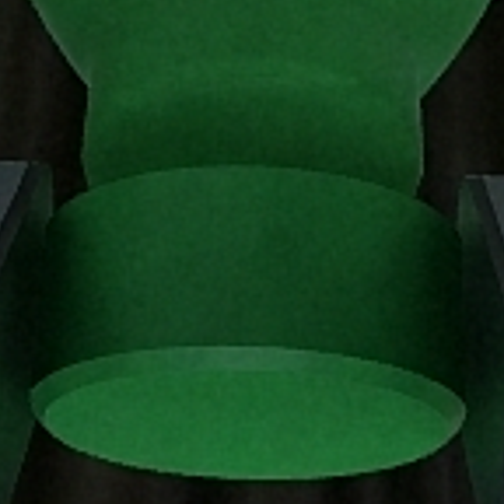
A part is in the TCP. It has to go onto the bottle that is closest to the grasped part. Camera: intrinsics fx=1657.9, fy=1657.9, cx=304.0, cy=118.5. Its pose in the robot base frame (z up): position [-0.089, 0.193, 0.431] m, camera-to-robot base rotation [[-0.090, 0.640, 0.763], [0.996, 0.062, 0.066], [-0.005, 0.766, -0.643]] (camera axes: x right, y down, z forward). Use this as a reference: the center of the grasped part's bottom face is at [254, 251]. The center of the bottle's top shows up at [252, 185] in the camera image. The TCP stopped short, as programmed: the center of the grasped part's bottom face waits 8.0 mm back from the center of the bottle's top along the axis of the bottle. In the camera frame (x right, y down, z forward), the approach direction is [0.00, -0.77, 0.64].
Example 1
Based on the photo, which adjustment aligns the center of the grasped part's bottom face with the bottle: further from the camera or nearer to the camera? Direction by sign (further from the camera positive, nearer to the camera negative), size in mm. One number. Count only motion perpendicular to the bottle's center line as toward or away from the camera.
0.0

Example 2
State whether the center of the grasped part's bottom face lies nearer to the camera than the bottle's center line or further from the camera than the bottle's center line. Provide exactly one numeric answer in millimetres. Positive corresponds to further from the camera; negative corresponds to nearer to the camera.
0.0

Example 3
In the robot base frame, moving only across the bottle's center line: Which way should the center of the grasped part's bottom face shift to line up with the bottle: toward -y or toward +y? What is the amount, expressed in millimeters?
0.4 mm -y

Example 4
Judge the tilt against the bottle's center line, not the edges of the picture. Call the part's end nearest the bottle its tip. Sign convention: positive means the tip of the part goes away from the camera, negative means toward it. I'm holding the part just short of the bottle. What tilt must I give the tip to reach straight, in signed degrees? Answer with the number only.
14.2

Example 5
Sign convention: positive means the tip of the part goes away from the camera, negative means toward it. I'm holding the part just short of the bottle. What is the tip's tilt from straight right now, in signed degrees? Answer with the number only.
-14.2

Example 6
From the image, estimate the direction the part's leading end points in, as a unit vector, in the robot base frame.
[-0.24, 0.00, -0.97]

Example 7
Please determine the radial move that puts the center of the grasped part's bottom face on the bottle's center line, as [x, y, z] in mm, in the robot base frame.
[0.0, -0.4, 0.0]

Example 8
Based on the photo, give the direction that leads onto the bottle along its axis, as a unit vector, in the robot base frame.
[0.00, 0.00, -1.00]

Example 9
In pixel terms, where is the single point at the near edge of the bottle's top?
[255, 74]

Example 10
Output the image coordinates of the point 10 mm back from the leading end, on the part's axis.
[250, 351]

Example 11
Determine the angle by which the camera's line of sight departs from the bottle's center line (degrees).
52.3

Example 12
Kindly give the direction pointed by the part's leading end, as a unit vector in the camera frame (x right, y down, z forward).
[0.02, -0.90, 0.44]

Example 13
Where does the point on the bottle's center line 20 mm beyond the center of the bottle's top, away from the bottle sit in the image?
[246, 359]

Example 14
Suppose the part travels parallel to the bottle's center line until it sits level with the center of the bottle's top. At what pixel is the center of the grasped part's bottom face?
[256, 185]

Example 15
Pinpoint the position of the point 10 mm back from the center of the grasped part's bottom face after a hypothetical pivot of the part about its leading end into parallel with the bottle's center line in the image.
[251, 340]

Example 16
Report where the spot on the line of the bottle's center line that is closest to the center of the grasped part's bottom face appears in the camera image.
[250, 251]
